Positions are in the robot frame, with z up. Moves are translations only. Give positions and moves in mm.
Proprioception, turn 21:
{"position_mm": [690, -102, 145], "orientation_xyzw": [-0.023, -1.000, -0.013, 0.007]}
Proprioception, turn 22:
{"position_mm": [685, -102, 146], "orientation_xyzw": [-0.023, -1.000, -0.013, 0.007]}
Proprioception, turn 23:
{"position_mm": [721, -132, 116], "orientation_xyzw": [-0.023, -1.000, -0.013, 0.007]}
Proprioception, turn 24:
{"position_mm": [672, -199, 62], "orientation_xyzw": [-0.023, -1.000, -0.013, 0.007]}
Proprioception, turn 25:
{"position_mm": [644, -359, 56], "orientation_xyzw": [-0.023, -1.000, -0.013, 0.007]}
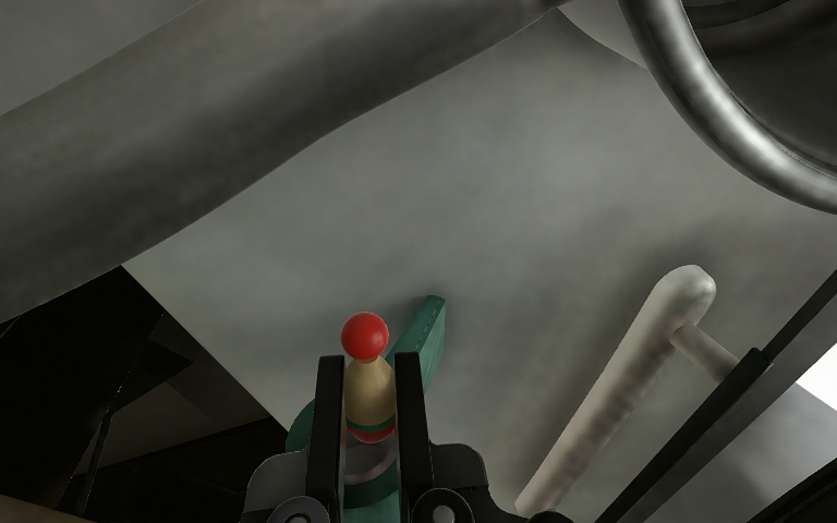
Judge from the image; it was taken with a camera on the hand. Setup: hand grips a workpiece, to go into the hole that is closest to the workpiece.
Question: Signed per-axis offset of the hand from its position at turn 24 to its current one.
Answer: [-28, -160, -6]
